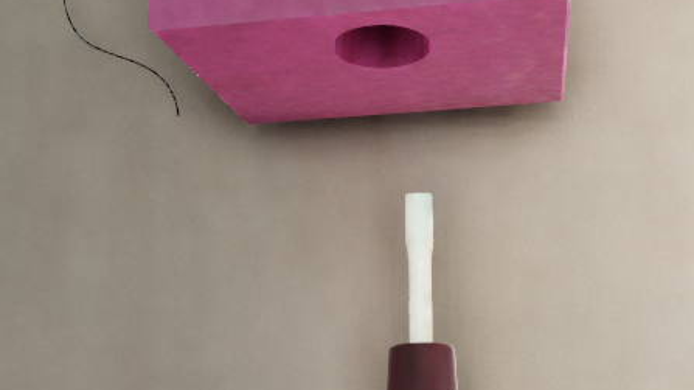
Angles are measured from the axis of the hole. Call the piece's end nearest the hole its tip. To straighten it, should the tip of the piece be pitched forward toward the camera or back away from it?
The tip should be pitched forward toward the camera.
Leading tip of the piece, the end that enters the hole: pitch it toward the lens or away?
Toward the lens
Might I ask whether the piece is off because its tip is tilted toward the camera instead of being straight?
No
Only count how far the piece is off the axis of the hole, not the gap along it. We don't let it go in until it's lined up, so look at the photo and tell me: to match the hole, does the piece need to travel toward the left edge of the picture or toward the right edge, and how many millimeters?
Toward the left edge, 5.0 mm
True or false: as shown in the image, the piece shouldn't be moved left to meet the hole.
False
